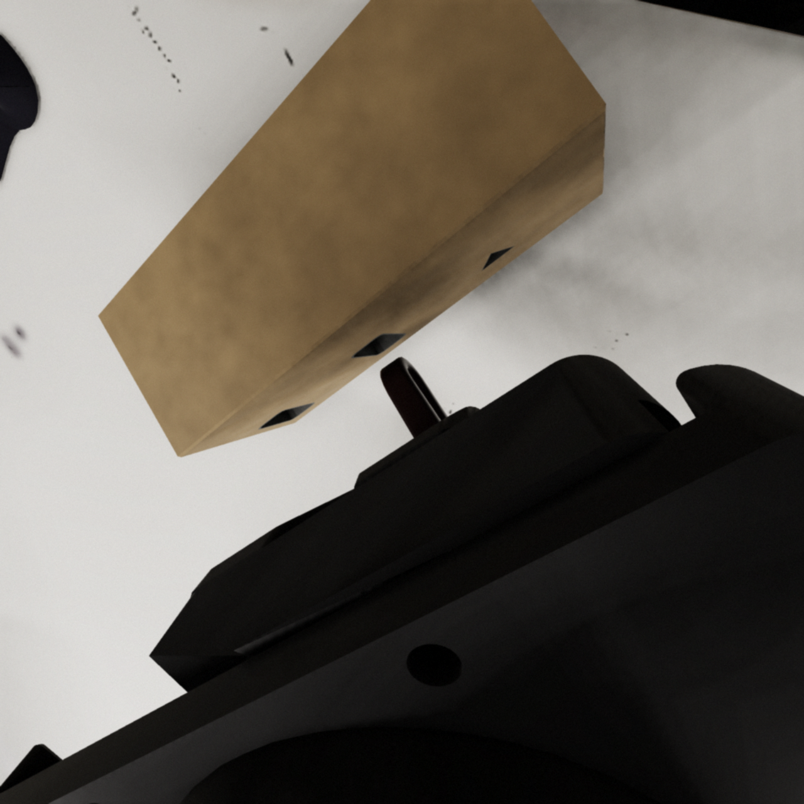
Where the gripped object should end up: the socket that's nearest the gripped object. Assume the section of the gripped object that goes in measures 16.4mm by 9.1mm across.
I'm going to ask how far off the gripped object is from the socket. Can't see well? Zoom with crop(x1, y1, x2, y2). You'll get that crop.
crop(320, 310, 440, 430)
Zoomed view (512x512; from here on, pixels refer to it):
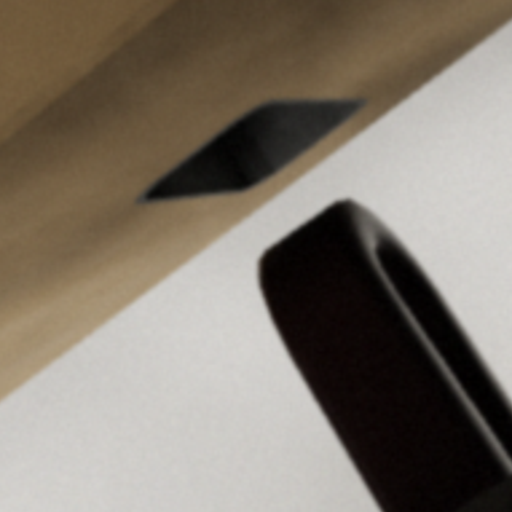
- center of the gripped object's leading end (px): [305, 222]
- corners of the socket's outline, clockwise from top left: [134, 201], [260, 103], [368, 102], [253, 188]
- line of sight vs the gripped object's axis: 79°
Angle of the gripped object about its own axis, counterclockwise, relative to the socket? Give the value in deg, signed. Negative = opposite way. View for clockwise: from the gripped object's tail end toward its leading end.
-8
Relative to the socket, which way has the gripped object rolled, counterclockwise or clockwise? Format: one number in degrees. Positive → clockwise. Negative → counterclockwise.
8
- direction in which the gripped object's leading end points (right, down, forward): [-0.52, -0.84, 0.11]
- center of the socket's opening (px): [256, 149]
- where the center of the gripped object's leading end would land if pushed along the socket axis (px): [255, 142]
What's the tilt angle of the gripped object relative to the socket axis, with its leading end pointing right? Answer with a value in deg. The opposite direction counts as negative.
0
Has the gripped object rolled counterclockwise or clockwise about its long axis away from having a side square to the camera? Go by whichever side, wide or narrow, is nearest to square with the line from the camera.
counterclockwise
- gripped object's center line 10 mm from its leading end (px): [382, 345]
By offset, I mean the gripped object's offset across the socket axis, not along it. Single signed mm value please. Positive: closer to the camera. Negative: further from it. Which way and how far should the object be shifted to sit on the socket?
-2.0
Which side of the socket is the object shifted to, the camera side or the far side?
The camera side, 2.0 mm.
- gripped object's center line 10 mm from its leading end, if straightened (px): [382, 345]
